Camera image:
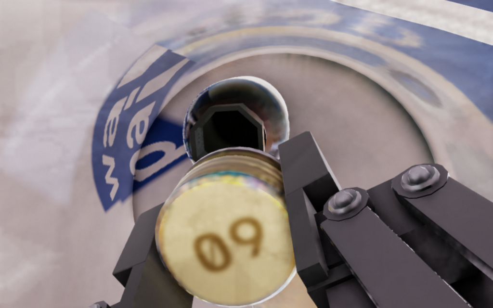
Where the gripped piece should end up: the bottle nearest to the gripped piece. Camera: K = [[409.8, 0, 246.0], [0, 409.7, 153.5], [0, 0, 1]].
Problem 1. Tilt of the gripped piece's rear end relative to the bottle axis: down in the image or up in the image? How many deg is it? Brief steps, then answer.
Leading end at (239, 205)
10 mm back along its center line: (233, 226)
If it were straight, that would be at (235, 220)
The difference has a component of 5.7 px down in the image
At about 4.89 px/mm, that's 5.7 / 4.89 = 1.2 mm
Its rear end leans asin(1.2 / 10) = 7° that way, so its leading end points up in the image
Answer: down, 7°

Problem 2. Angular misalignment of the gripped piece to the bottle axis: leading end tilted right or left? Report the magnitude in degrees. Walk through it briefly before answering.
Leading end at (239, 205)
10 mm back along its center line: (233, 226)
If it were straight, that would be at (235, 220)
The difference has a component of 1.3 px left
At about 5.09 px/mm, that's 1.3 / 5.09 = 0.3 mm
Its rear end leans asin(0.3 / 10) = 2° that way, so its leading end points right
Answer: right, 2°

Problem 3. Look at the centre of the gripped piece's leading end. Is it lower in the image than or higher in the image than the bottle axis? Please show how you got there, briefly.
Leading end at (239, 205), bottle at (226, 142)
Gap along the axis ≈ 31.5 mm
Pushed straight on, it lands at (248, 174)
Its miss has a component of 31.4 px down in the image
Scale that way ≈ 3.35 px/mm
Offset = 31.4 / 3.35 = 9.4 mm
Answer: lower

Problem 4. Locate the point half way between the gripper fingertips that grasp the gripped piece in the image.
(237, 204)

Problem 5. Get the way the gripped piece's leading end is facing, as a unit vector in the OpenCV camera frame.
[0.09, -0.28, 0.95]

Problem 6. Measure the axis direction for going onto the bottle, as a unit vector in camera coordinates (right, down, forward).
[0.07, -0.17, 0.98]

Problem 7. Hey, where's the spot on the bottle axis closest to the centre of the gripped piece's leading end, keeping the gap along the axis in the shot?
(210, 163)
